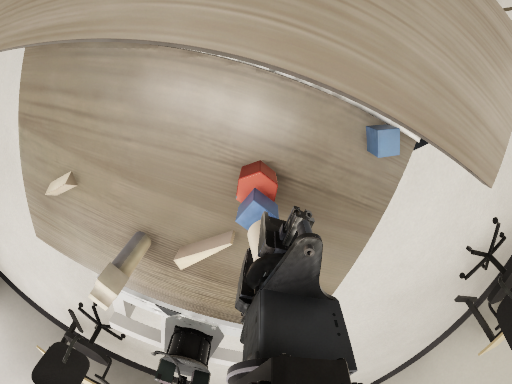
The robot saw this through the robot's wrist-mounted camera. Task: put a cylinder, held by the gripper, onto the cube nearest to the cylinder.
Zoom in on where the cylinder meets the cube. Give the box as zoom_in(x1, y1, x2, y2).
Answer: zoom_in(200, 170, 320, 290)
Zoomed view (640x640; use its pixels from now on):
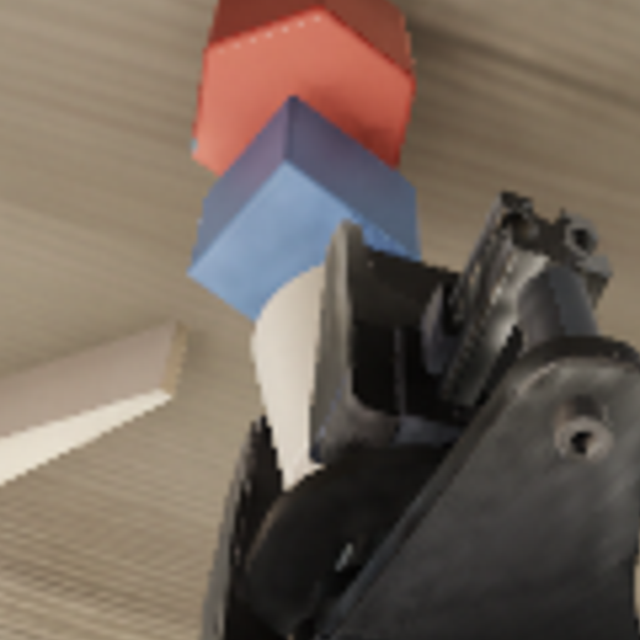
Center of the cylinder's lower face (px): [350, 338]
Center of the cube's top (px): [305, 272]
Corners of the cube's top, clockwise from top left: [286, 160], [430, 267], [322, 372], [181, 275]
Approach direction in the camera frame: [0.03, -0.41, 0.91]
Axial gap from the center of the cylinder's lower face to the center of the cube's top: 24.4 mm
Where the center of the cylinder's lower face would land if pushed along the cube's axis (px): [350, 254]
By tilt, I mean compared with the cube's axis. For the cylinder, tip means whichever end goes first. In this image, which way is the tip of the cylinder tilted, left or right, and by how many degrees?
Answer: Left, 12.9 degrees
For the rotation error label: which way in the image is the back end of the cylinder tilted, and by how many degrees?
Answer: Right, 12.9°
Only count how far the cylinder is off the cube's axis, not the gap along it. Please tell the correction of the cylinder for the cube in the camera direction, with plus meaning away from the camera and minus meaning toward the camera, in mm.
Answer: +3.7 mm
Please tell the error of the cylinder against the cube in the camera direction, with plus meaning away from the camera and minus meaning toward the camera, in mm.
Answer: -3.7 mm
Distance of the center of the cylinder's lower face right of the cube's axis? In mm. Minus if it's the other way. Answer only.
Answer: 7.3
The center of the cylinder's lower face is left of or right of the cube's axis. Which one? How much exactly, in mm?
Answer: 7.3 mm right
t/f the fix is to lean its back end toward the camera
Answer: true
